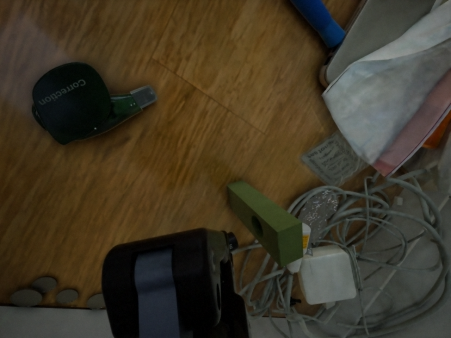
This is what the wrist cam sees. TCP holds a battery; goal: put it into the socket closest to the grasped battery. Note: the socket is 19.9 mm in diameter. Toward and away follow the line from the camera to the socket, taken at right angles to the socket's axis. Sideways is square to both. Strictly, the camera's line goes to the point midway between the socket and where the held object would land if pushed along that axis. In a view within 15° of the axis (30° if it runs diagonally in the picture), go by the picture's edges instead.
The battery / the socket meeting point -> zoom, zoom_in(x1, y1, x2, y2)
zoom_in(200, 190, 300, 290)
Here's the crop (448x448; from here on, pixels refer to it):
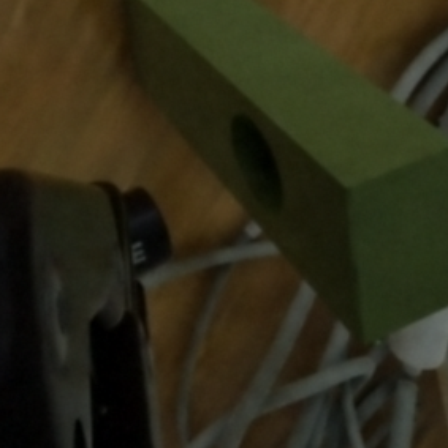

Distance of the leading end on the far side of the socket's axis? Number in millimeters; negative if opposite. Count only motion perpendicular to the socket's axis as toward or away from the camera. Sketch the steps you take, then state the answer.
Leading end at (155, 223), socket at (255, 163)
Gap along the axis ≈ 23.5 mm
Pushed straight in, it lands at (270, 178)
Its miss has a component of 7.5 px to the near side
Scale that way ≈ 1.84 px/mm
Offset = 7.5 / 1.84 = 4.1 mm
Answer: -4.1

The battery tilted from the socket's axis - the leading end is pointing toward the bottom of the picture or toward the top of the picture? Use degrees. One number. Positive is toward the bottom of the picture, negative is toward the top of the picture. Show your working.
Leading end at (155, 223)
10 mm back along its center line: (104, 246)
If it were straight, that would be at (103, 243)
The difference has a component of 3.6 px toward the bottom of the picture
At about 6.06 px/mm, that's 3.6 / 6.06 = 0.6 mm
Its tail end leans asin(0.6 / 10) = 3° that way, so its leading end points toward the top of the picture
Answer: -3
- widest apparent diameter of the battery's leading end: 84 px
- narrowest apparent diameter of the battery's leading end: 20 px
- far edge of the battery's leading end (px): (146, 226)
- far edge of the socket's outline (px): (240, 169)
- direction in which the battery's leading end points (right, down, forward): [0.90, -0.29, 0.33]
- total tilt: 4°
